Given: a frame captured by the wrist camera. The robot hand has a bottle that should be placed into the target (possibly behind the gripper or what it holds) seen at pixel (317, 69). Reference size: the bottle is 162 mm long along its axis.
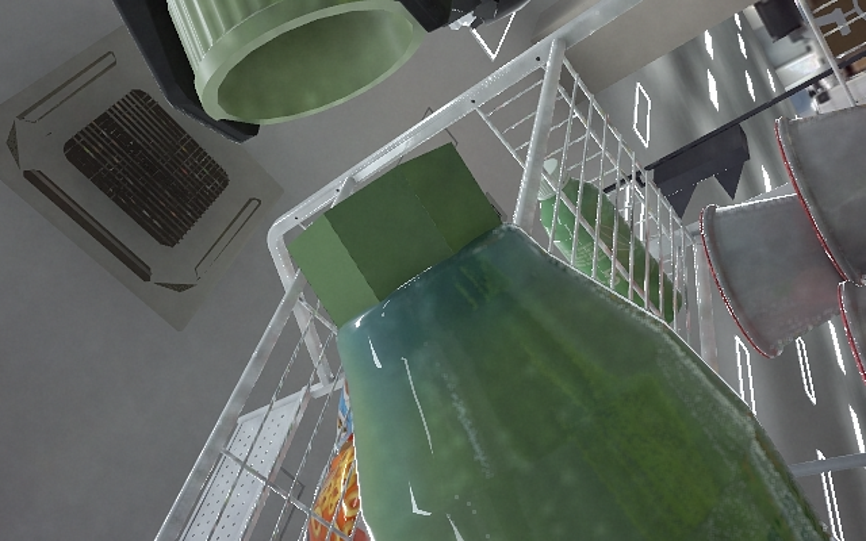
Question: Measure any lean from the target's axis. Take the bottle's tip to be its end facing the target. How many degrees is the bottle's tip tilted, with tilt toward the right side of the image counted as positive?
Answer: -9°
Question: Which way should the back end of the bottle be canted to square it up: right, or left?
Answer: It should be canted left.
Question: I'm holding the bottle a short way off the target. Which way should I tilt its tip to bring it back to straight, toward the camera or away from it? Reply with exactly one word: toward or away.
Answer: away
